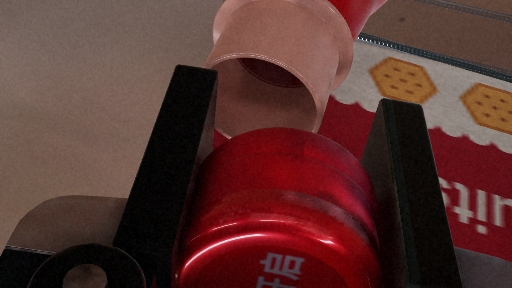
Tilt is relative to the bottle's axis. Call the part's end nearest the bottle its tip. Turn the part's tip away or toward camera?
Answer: toward
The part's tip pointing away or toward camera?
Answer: away
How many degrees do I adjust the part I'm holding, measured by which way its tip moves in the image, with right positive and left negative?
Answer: 6°
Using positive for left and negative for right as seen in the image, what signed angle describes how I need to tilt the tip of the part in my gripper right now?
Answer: -6°
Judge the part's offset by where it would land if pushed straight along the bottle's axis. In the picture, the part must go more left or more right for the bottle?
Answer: More left
